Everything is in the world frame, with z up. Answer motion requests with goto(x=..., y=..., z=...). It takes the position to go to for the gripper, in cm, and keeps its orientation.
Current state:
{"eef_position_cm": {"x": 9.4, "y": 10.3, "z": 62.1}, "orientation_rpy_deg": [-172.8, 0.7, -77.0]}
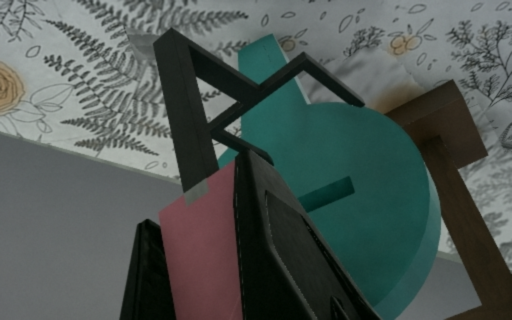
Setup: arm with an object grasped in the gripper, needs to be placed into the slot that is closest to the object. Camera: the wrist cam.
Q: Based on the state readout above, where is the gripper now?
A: {"x": 9.4, "y": 10.3, "z": 62.1}
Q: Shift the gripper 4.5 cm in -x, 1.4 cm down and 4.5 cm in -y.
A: goto(x=4.9, y=5.8, z=60.7)
